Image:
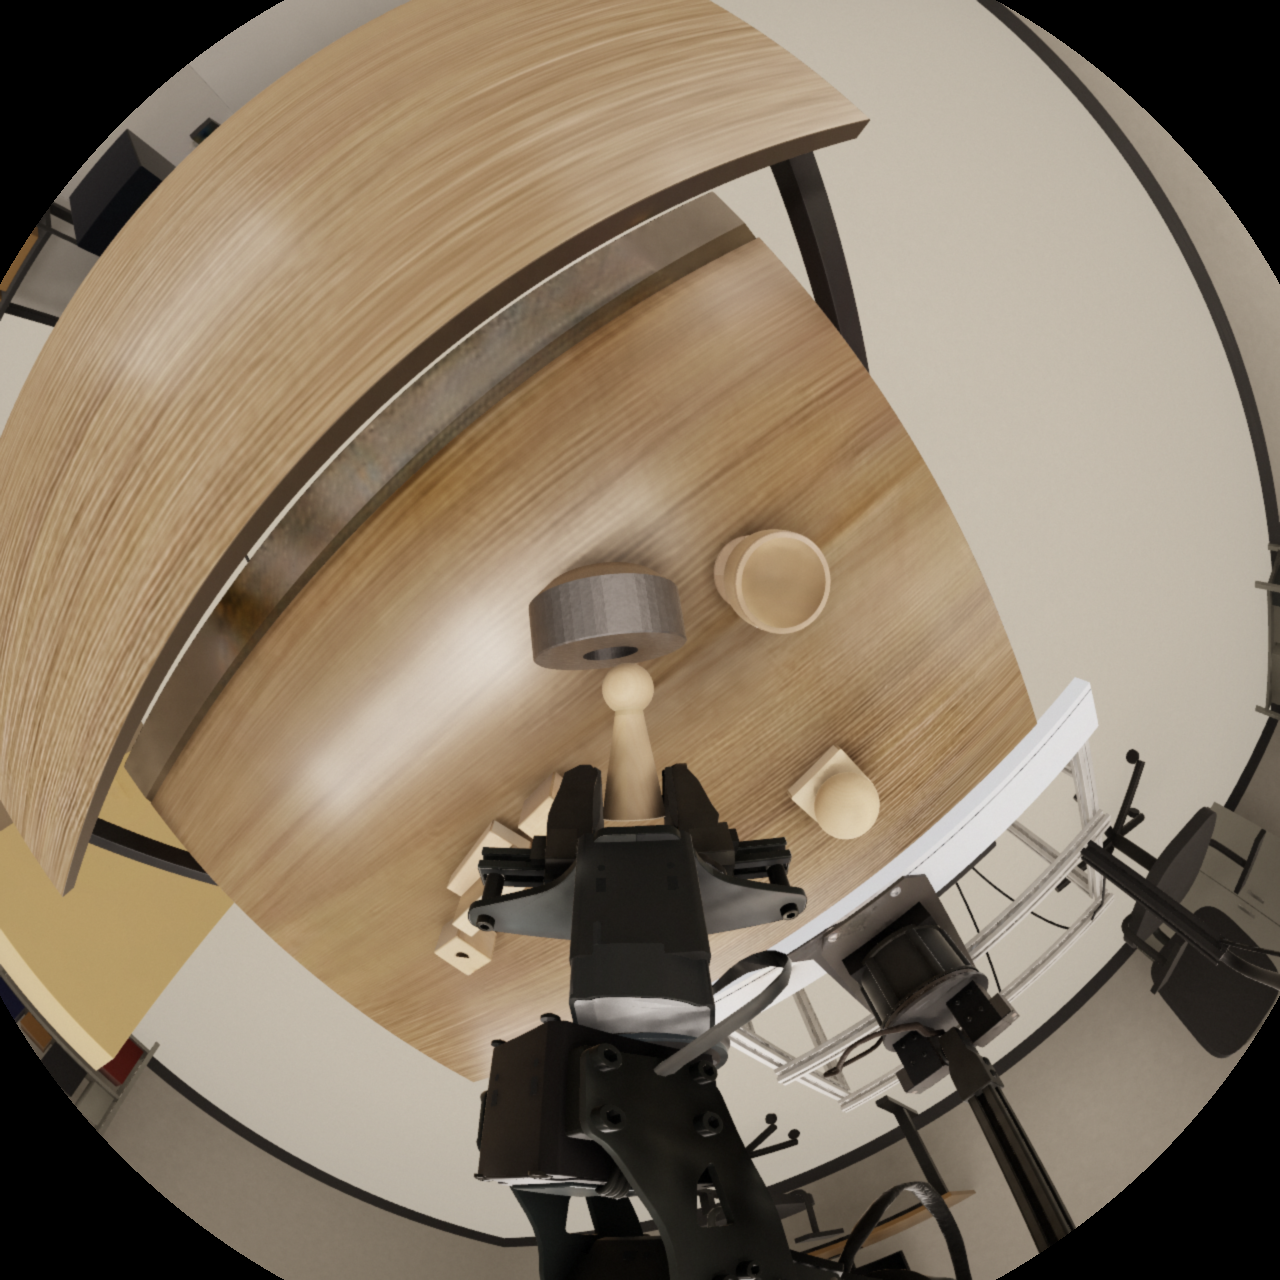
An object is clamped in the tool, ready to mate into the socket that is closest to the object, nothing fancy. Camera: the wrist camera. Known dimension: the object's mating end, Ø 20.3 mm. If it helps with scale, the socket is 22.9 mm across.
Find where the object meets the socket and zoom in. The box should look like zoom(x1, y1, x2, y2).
zoom(510, 590, 760, 840)
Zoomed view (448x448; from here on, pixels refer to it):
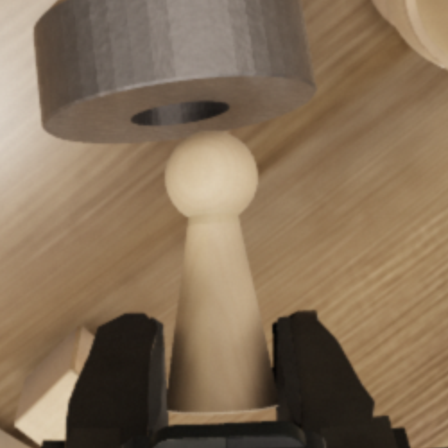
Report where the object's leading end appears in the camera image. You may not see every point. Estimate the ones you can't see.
(209, 131)
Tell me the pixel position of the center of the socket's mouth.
(180, 114)
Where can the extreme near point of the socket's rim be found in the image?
(178, 103)
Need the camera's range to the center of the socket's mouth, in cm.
20.7 cm
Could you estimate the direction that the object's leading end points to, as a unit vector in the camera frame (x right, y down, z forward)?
[-0.05, -0.97, 0.24]
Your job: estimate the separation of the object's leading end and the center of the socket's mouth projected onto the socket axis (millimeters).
6.0 mm
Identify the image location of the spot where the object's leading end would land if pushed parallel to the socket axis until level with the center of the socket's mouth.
(205, 105)
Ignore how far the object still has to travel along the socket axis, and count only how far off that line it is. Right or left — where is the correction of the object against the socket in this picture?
Left
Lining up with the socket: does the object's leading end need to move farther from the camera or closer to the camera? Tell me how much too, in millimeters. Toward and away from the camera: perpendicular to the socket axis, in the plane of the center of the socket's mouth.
Farther, 5.7 mm
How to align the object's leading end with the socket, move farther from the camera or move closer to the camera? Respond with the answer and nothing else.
Farther
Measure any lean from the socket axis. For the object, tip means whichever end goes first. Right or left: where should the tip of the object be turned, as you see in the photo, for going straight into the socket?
left
